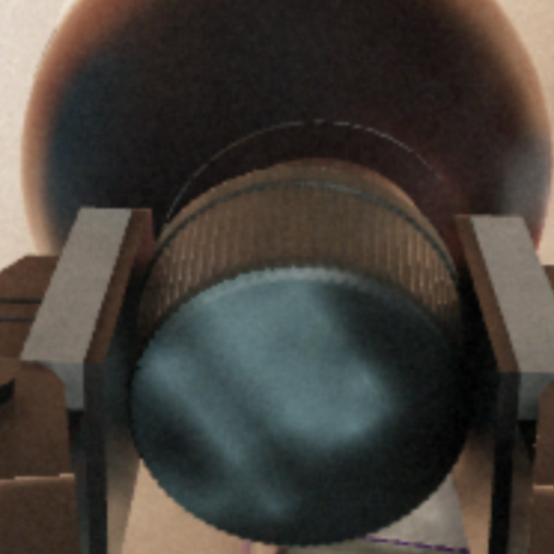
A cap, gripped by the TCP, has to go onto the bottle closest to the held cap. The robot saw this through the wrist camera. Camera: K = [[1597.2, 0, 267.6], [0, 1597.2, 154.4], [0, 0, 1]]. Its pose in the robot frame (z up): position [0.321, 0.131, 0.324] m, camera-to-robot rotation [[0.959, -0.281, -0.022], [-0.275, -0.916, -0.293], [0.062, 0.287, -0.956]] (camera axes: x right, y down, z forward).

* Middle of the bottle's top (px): [314, 275]
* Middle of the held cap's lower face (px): [299, 310]
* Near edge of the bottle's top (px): [280, 126]
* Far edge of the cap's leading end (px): [333, 440]
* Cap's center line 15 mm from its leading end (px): [298, 400]
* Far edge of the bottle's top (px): [347, 416]
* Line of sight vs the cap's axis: 31 deg
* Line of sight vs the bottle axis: 22 deg
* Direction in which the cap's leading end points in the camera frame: [0.02, -0.43, 0.90]
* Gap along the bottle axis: 9.1 mm
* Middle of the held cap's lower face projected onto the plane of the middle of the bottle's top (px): [292, 275]
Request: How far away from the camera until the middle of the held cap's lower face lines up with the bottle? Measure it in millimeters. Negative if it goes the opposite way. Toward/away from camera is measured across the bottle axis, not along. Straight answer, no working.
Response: +0.5
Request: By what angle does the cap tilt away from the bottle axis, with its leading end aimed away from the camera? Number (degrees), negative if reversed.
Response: -8
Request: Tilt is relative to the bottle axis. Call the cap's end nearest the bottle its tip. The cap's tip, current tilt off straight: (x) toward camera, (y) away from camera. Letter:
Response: x
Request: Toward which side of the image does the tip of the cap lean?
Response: Right
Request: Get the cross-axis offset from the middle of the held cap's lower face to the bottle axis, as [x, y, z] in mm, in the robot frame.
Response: [2.1, -0.7, 0.0]
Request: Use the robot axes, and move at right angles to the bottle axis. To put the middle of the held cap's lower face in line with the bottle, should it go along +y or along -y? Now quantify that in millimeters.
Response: -y, 0.7 mm
